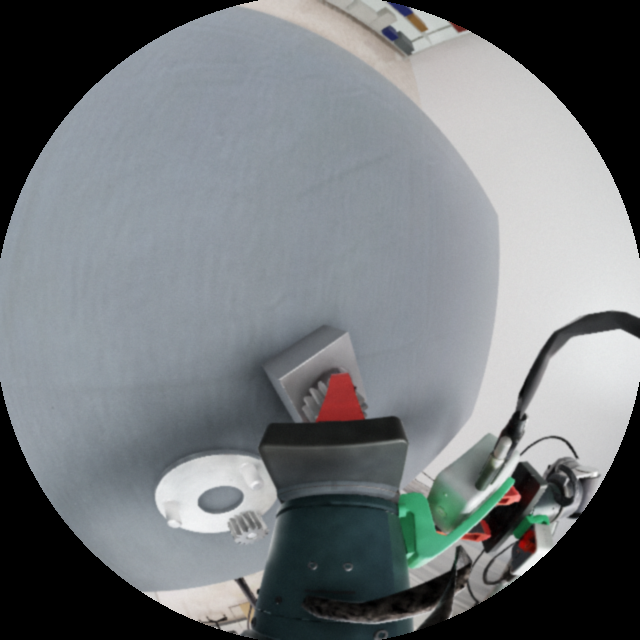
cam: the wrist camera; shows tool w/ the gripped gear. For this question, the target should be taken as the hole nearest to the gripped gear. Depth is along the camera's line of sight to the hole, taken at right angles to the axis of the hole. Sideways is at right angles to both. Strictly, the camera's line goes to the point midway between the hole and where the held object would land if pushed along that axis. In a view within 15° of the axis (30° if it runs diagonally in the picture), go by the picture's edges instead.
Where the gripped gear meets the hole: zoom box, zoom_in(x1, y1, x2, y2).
zoom_in(270, 350, 400, 480)
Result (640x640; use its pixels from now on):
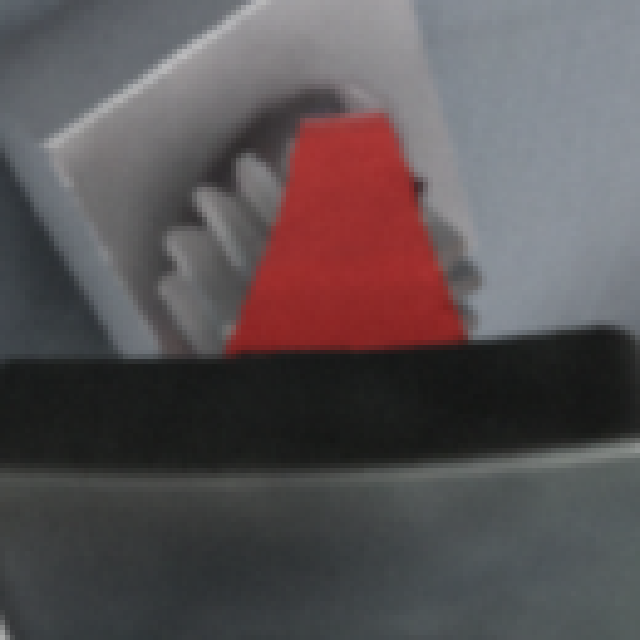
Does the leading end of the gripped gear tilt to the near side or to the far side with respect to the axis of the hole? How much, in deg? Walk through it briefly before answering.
Leading end at (286, 252)
10 mm back along its center line: (311, 286)
If it were straight, that would be at (325, 279)
The difference has a component of 6.5 px to the near side
At about 4.14 px/mm, that's 6.5 / 4.14 = 1.6 mm
Its rear end leans asin(1.6 / 10) = 9° that way, so its leading end points to the far side
Answer: far side, 9°
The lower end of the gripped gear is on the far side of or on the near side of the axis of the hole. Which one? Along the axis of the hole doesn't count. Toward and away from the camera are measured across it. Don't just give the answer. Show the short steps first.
Leading end at (286, 252), hole at (301, 214)
Gap along the axis ≈ 9.8 mm
Pushed straight in, it lands at (250, 227)
Its miss has a component of 34.9 px to the near side
Scale that way ≈ 4.04 px/mm
Offset = 34.9 / 4.04 = 8.6 mm
Answer: near side
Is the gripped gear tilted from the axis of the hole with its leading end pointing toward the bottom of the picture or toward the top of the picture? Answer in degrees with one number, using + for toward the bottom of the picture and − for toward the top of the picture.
-11
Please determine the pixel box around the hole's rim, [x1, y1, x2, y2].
[185, 87, 402, 332]
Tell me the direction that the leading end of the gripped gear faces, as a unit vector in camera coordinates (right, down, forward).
[-0.36, -0.22, 0.91]
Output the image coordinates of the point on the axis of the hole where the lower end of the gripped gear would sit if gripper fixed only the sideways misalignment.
(338, 237)
